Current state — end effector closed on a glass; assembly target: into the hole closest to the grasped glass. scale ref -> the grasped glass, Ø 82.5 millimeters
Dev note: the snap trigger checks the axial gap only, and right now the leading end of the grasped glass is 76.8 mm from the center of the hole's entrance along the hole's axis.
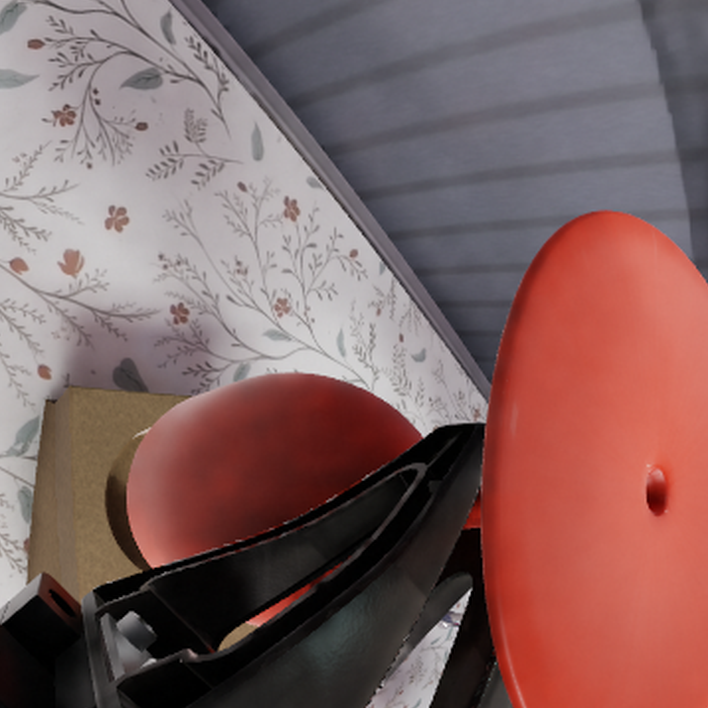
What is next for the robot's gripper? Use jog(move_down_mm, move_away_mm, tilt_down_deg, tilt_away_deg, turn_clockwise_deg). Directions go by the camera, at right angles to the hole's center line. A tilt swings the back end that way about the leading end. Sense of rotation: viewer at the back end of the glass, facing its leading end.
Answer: jog(-3.4, 16.3, -6, 13, 0)

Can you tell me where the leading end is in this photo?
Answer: [236, 497]

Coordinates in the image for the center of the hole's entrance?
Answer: [185, 503]

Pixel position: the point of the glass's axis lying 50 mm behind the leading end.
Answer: [292, 501]

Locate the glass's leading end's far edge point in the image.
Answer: [330, 472]

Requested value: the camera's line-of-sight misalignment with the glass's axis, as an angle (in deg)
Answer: 19 deg

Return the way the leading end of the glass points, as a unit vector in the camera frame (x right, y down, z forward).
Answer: [-0.41, 0.30, 0.86]

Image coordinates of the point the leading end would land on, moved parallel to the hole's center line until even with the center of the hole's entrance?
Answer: [158, 516]

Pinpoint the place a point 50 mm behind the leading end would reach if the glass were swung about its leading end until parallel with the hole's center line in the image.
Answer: [317, 475]
